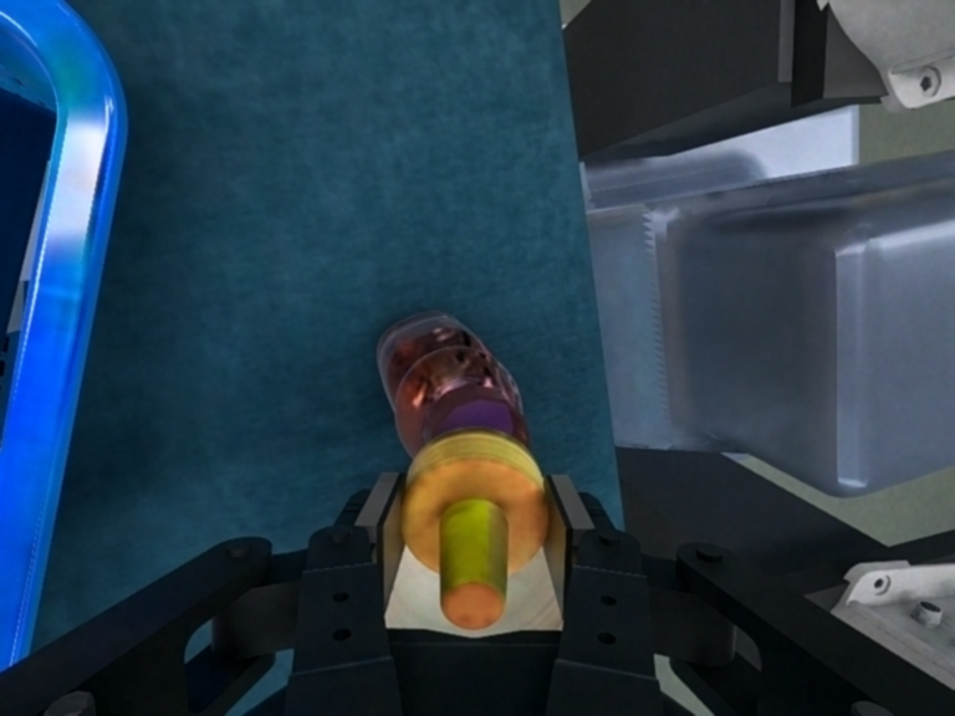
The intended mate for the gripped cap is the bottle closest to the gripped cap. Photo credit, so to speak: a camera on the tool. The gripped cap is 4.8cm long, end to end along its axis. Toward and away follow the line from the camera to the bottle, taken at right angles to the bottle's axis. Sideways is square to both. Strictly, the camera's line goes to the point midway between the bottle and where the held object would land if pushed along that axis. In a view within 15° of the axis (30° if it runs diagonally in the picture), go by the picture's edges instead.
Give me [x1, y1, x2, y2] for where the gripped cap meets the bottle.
[330, 350, 640, 660]
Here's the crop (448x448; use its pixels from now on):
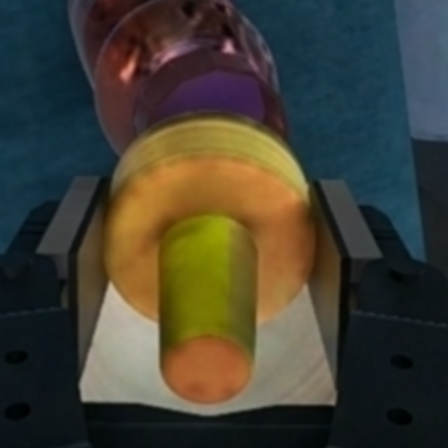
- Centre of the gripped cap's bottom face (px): x=209, y=194
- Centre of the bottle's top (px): x=217, y=137
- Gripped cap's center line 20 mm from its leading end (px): x=208, y=254
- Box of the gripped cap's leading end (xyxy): [113, 107, 305, 273]
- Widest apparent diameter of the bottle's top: 150 px
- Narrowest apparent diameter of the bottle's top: 136 px
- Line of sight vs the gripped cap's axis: 33 degrees
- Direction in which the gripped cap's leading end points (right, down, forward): [0.00, -0.34, 0.94]
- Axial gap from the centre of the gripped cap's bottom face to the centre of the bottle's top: 17 mm
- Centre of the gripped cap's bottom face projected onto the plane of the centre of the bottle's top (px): x=192, y=161
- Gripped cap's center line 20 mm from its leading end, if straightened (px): x=233, y=240
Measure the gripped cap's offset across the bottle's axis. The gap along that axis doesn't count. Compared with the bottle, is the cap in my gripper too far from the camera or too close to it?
It's too far from the camera.
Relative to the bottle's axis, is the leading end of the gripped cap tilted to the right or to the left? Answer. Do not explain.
Right
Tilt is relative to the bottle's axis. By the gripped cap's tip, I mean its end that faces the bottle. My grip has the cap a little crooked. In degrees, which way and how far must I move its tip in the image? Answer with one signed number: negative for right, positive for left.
15°
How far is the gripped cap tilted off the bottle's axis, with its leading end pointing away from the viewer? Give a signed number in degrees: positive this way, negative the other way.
0
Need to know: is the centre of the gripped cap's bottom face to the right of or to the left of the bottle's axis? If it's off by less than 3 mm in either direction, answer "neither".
Left
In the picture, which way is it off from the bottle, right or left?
left
